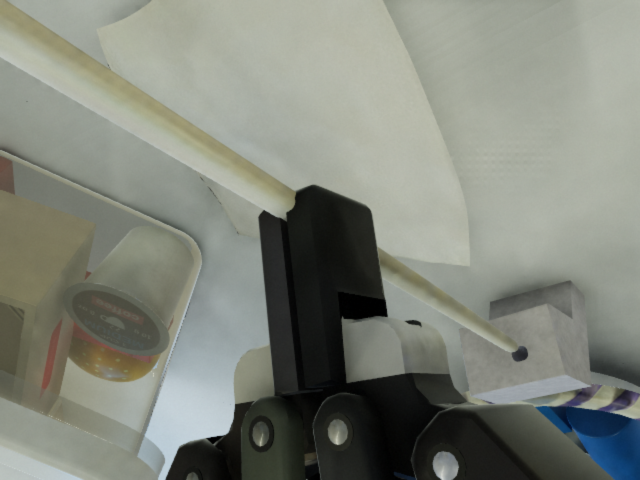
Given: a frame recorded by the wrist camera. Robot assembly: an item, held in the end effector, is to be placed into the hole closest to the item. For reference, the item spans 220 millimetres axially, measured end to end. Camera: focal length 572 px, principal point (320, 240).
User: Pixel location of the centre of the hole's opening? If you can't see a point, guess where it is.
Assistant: (519, 353)
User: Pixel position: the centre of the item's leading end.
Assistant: (513, 347)
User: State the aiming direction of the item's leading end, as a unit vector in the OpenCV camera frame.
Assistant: [0.62, 0.37, 0.70]
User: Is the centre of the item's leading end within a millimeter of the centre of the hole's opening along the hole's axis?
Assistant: no
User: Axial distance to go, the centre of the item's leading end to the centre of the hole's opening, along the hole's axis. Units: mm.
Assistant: 11.9 mm
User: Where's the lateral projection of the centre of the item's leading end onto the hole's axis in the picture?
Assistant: (505, 347)
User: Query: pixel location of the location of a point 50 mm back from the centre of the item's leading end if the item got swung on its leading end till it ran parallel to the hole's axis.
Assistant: (437, 312)
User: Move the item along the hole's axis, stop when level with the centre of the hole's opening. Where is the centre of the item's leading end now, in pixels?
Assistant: (528, 354)
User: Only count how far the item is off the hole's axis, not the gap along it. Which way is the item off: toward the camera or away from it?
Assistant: Toward the camera, 2.8 mm.
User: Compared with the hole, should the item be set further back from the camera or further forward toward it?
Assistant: Further back
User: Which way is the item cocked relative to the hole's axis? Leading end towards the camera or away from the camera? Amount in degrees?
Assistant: away, 1°
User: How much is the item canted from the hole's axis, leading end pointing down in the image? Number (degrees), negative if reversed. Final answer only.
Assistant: +3
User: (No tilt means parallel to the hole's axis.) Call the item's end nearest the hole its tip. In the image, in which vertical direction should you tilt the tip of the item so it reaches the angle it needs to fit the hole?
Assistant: Up
